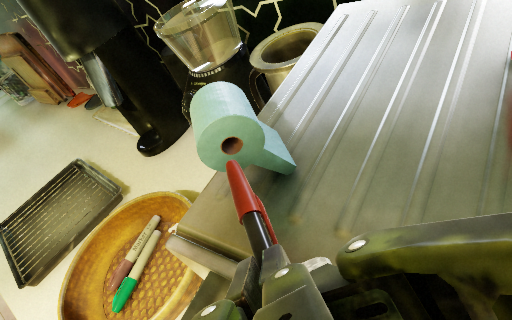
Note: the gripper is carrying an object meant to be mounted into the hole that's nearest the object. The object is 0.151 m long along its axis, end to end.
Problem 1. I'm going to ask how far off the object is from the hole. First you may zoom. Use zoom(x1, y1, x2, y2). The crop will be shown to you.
zoom(190, 110, 290, 210)
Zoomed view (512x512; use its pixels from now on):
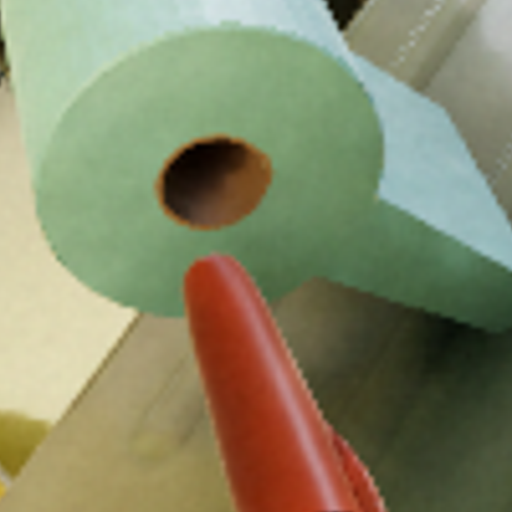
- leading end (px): (212, 275)
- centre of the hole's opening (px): (214, 182)
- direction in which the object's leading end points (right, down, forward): [-0.29, -0.65, 0.70]
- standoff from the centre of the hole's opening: 13 mm
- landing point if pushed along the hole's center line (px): (189, 204)
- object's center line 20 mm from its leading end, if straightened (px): (252, 406)
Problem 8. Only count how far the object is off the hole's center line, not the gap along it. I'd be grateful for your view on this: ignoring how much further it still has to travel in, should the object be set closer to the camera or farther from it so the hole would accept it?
closer
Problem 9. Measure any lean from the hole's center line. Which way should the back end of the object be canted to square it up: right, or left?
It should be canted left.
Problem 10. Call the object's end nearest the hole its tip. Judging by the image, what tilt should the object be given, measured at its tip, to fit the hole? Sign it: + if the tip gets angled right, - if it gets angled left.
1.8°
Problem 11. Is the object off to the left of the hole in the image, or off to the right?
It's off to the left.
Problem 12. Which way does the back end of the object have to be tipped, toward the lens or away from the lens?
Toward the lens
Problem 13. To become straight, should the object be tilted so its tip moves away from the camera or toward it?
It should be tilted so its tip moves away from the camera.
